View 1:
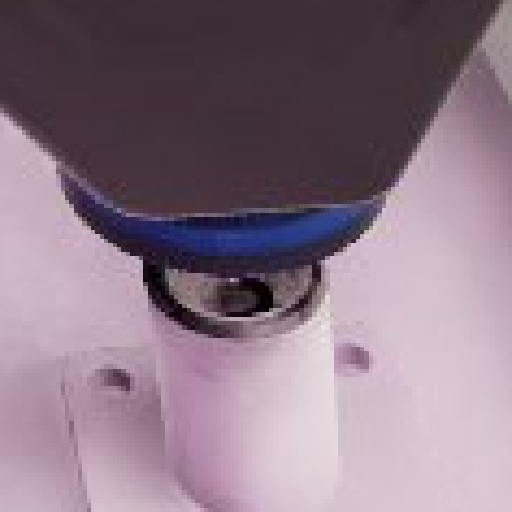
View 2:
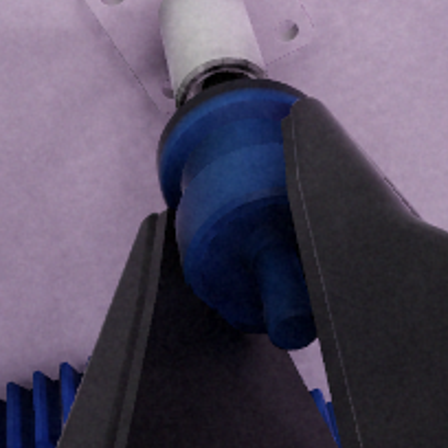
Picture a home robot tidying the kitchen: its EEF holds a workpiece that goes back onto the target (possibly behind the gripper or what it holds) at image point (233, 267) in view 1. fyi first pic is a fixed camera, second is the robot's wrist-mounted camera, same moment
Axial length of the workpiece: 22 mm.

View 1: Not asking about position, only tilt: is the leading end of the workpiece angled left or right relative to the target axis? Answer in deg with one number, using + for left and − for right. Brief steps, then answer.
Leading end at (218, 171)
10 mm back along its center line: (214, 12)
If it were straight, that would be at (201, 12)
The difference has a component of 12.7 px right
At about 24.45 px/mm, that's 12.7 / 24.45 = 0.5 mm
Its back end leans asin(0.5 / 10) = 3° that way, so its leading end points left
=> +3
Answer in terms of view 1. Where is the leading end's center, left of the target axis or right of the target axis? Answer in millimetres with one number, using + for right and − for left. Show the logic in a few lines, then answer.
Leading end at (218, 171), target at (233, 267)
Gap along the axis ≈ 7.0 mm
Pushed straight on, it lands at (228, 273)
Its miss has a component of 5.6 px left
Scale that way ≈ 22.22 px/mm
Offset = 5.6 / 22.22 = 0.3 mm
=> -0.3
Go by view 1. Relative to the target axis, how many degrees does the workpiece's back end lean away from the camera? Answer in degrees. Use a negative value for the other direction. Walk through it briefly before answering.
If it were straight, the workpiece would be seen about 45° from end-on
It's seen about 45° from end-on
Its back end leans 45 - 45 = 0°
=> 0
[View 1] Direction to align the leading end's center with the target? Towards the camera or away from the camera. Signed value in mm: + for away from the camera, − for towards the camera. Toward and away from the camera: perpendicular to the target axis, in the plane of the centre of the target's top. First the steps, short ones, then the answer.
View 1: leading end at (218, 171), target at (233, 267)
View 2: leading end at (243, 151), target at (225, 102)
Let g be the gap along the axis, d the offset away from view 1's camera, and s the offset to the right in view 1
s ≈ -0.3 mm
In view 1 it looks 4.5 mm out along the axis: 0.68 g + 0.73 d = 4.5
In view 2 it looks 0.4 mm across the axis (right is positive): -1.0 d - 0.1 s = 0.4
Solving: g = 7.0 mm, d = -0.4 mm
=> +0.4
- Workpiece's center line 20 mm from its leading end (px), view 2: (289, 313)
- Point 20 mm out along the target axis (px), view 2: (267, 256)
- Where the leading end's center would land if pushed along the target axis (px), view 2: (230, 102)
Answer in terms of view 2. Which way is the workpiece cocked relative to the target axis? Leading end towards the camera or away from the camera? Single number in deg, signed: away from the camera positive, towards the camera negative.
+3
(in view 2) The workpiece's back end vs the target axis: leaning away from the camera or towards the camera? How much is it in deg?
Towards, 3 degrees
